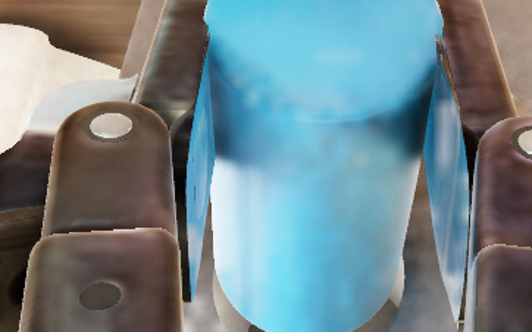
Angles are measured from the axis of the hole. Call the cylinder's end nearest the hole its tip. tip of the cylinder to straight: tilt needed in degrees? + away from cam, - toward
+3°
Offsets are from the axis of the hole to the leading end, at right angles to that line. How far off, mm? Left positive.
-0.6 mm
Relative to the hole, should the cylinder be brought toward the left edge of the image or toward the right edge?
It should be brought toward the left edge.
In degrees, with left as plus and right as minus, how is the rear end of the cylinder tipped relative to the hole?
-9°
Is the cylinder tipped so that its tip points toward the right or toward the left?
Its tip points toward the left.
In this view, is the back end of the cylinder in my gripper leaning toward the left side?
No
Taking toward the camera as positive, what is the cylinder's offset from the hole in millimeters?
-1.7 mm
